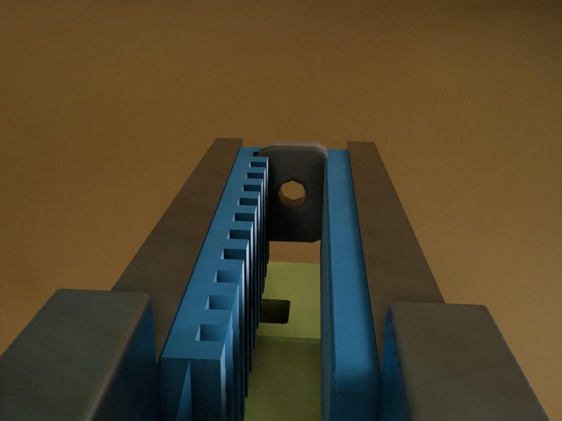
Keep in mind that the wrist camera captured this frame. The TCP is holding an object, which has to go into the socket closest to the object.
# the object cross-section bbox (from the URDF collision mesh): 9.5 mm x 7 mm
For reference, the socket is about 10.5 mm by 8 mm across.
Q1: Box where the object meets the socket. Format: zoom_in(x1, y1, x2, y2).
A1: zoom_in(110, 50, 410, 350)
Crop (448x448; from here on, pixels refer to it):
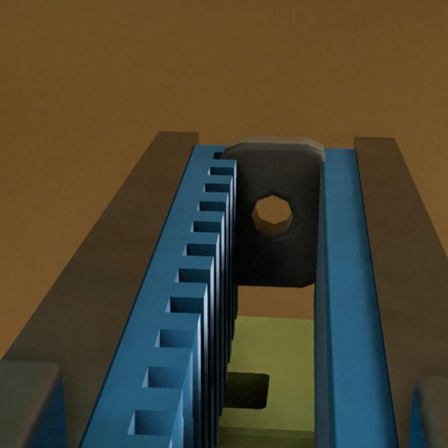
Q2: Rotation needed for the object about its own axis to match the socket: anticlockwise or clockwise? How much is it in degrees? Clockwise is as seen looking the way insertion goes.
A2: 0°
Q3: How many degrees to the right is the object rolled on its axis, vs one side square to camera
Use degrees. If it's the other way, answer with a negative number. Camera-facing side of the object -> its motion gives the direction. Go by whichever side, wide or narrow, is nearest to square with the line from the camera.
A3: -2
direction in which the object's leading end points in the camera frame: [-0.02, 0.98, 0.20]
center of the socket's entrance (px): x=211, y=388
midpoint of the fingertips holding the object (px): x=273, y=225
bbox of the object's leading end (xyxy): [217, 268, 322, 290]
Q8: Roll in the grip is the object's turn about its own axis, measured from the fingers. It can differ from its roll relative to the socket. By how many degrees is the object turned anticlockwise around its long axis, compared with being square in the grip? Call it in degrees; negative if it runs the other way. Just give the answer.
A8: 0
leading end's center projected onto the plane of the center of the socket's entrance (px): x=267, y=388
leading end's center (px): x=271, y=278
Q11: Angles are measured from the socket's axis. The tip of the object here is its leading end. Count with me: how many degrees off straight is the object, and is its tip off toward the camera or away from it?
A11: 3 degrees, toward the camera.
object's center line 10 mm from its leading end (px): x=274, y=168
